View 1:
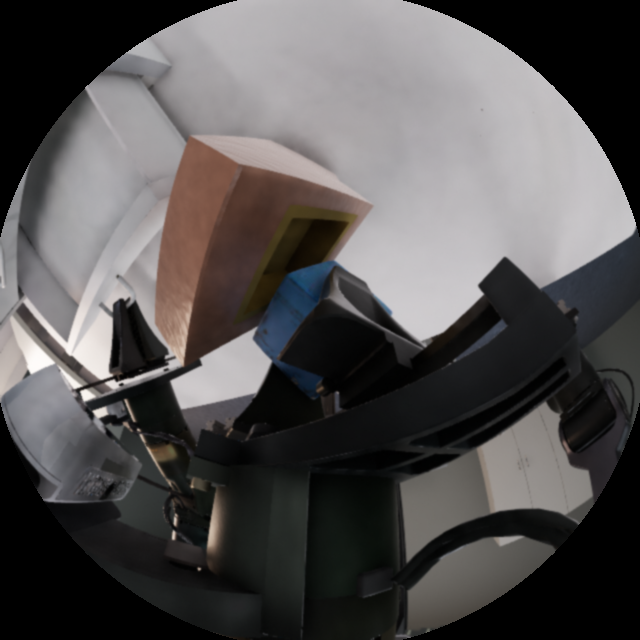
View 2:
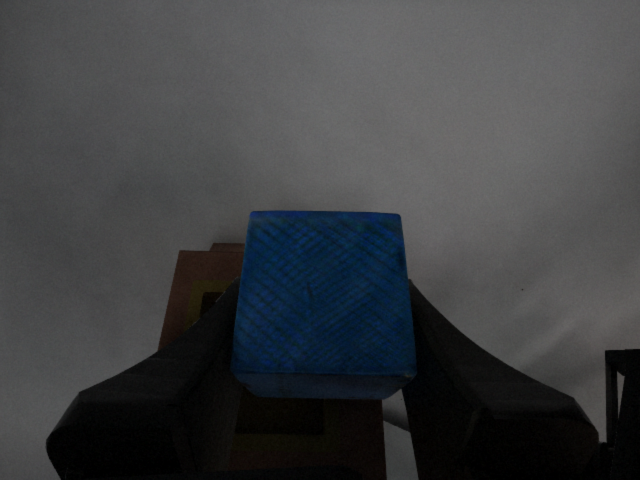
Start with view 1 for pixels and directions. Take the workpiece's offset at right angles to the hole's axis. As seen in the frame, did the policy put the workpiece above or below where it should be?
Below
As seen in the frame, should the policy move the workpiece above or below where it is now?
Above
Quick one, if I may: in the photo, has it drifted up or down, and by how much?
Down, 15.5 mm
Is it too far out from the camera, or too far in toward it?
Too far out from the camera, 21.8 mm.
